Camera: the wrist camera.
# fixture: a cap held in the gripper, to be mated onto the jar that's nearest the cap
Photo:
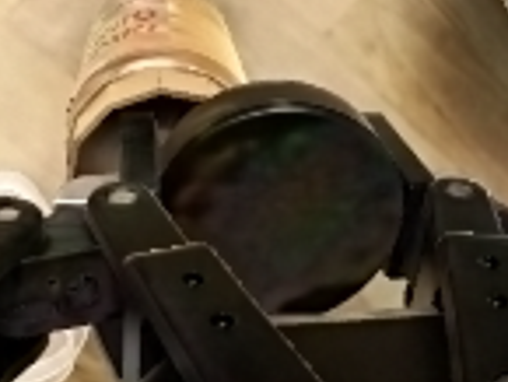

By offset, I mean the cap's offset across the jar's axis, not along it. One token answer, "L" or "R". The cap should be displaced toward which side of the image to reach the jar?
L
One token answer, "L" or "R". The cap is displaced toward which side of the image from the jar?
R
